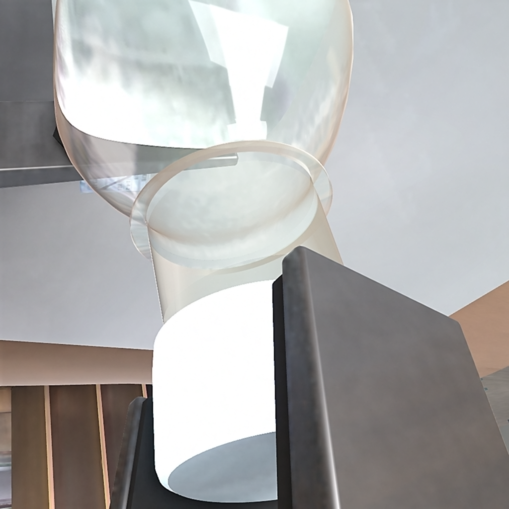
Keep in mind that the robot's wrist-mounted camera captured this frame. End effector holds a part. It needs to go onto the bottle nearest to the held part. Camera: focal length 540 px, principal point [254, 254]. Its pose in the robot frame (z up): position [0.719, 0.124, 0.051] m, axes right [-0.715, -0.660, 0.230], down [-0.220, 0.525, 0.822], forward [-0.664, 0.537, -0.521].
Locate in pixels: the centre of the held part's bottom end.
[266, 343]
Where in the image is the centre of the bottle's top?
[258, 308]
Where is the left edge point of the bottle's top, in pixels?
[165, 333]
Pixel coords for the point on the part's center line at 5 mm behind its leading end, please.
[271, 371]
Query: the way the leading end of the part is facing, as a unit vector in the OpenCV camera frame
[-0.13, -0.79, 0.60]
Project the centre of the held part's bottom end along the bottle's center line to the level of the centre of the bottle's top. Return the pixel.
[257, 308]
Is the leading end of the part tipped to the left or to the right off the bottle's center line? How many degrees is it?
Right, 5.2°
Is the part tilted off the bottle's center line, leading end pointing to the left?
No
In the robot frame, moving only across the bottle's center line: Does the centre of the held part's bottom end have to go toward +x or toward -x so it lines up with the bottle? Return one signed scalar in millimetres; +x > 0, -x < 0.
0
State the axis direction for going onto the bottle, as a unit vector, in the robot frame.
[0.00, 0.00, -1.00]
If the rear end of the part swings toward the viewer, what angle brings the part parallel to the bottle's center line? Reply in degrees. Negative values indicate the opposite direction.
-5.6
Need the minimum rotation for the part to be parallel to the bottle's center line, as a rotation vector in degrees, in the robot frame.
[0, -8, 0]
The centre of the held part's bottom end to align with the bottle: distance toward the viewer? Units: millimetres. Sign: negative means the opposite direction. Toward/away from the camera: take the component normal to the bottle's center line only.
0
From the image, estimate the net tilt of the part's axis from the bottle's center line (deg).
7.7°
